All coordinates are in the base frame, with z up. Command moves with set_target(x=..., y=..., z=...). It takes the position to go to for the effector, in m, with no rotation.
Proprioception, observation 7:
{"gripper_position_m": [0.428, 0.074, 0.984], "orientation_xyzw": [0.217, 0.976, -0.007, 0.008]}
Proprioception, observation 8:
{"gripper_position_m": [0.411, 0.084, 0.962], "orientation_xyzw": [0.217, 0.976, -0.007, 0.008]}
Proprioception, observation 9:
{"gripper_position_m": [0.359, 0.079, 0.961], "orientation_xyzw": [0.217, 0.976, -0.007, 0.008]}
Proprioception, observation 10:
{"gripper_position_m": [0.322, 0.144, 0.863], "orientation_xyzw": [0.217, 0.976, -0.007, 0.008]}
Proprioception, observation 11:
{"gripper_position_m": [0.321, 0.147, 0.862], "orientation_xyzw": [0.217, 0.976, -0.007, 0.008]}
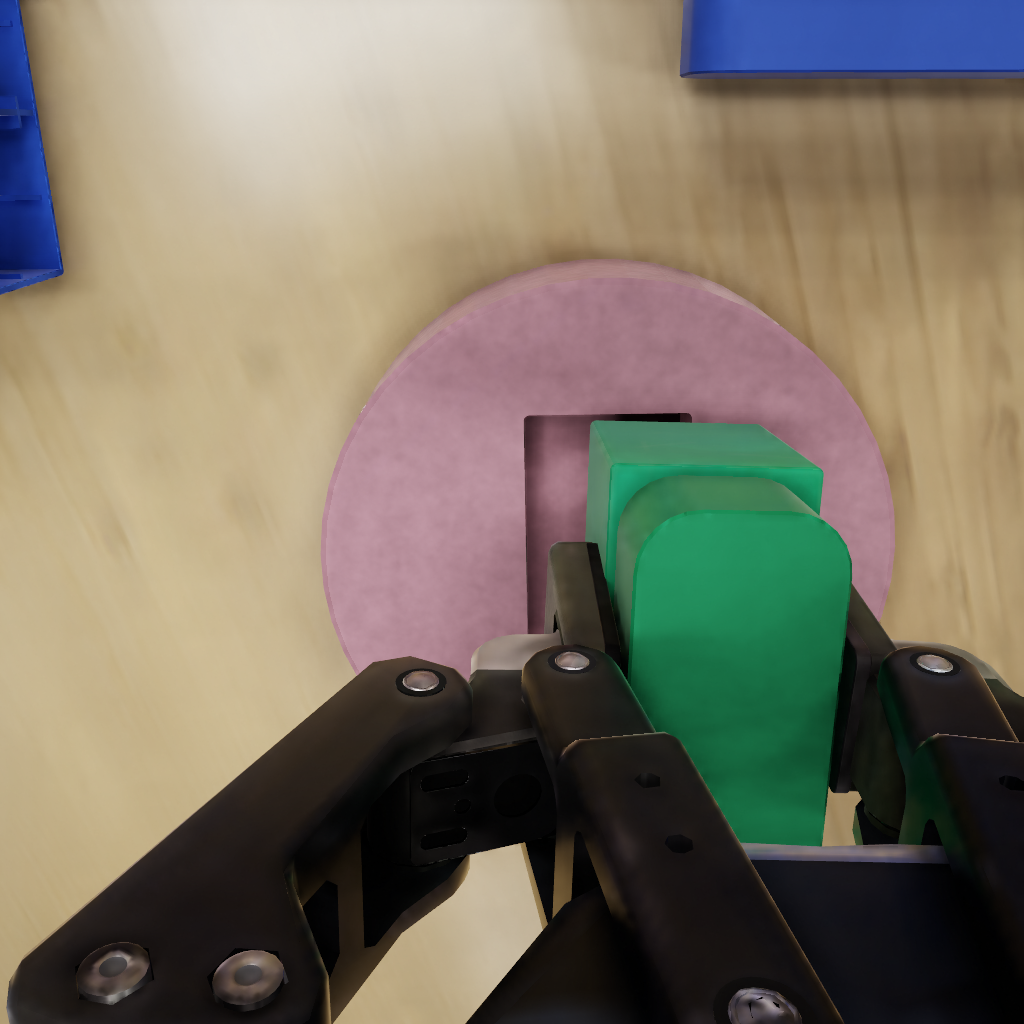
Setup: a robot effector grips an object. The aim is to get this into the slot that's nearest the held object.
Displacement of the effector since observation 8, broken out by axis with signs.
[-0.090, 0.063, -0.100]

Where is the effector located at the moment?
[0.321, 0.147, 0.862]

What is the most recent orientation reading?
[0.217, 0.976, -0.007, 0.008]
